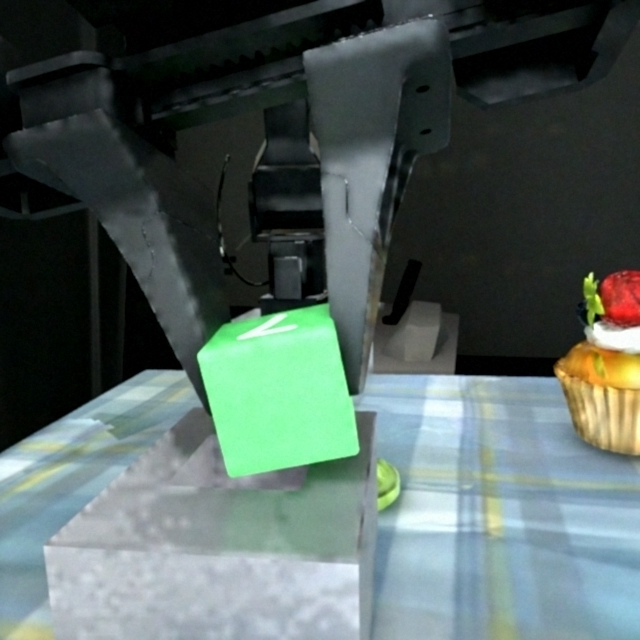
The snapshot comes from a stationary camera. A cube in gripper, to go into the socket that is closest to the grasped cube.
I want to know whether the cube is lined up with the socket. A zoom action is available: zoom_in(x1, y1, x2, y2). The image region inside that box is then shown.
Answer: zoom_in(150, 180, 530, 560)
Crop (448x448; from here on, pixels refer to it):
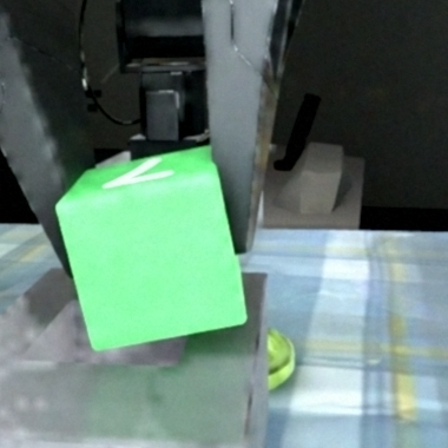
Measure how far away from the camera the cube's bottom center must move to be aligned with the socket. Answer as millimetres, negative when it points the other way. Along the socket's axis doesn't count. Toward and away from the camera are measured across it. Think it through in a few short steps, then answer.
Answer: Bottom at (173, 307), socket at (117, 329)
Gap along the axis ≈ 5.7 mm
Pushed straight in, it lands at (174, 332)
Its miss has a component of 6.6 px closer to the camera
Scale that way ≈ 1.94 px/mm
Offset = 6.6 / 1.94 = 3.4 mm
Answer: 3.4
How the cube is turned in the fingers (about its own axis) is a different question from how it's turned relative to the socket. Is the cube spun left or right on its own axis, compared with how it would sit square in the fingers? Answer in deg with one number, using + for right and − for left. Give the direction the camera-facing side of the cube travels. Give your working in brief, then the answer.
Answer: Across its bottom, its midline runs from (104, 320) to (243, 293)
Square in the fingers, that would run from (106, 315) to (243, 297)
So it's rolled about 8° right
Answer: 8
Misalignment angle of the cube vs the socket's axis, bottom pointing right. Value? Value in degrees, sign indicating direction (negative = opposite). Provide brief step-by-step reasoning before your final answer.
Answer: Bottom at (173, 307)
30 mm back along its center line: (142, 171)
If it were straight, that would be at (169, 167)
The difference has a component of 26.8 px left
At about 4.94 px/mm, that's 26.8 / 4.94 = 5.4 mm
Its upper end leans asin(5.4 / 30) = 10° that way, so its bottom points right
Answer: 10
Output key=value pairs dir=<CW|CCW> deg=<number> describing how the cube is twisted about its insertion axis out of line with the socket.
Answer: dir=CCW deg=7
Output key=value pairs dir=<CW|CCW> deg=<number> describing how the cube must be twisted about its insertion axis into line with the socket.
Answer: dir=CW deg=7
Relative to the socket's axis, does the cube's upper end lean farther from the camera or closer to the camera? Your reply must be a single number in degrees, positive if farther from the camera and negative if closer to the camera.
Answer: 0
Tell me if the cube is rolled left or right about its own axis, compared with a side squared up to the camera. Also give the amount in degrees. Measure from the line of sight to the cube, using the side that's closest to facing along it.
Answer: 8° left
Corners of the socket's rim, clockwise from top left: (71, 299), (200, 303), (177, 366), (18, 360)
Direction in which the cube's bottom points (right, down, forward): [0.20, 0.96, 0.19]
